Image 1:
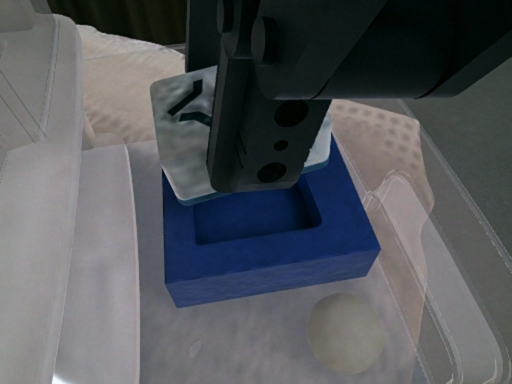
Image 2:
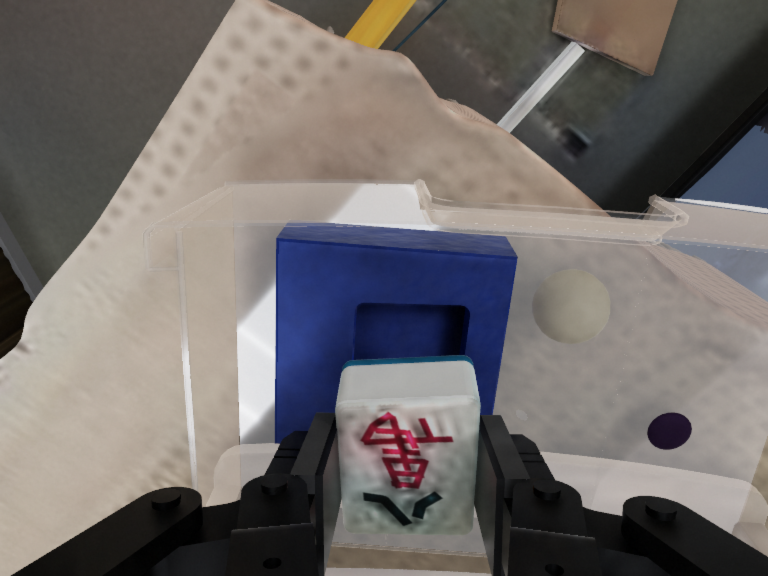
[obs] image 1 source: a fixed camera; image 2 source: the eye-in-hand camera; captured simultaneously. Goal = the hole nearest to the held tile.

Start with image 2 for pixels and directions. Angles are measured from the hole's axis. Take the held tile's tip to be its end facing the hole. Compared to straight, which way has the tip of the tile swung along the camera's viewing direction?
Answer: Toward the camera
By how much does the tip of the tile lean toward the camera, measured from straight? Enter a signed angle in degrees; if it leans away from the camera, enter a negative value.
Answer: 6°
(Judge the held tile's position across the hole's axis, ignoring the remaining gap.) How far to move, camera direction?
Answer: 2 mm toward the camera.
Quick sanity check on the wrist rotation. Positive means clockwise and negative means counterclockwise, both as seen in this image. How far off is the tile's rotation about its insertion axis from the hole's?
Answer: -5°
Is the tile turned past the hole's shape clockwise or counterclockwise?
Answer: counterclockwise
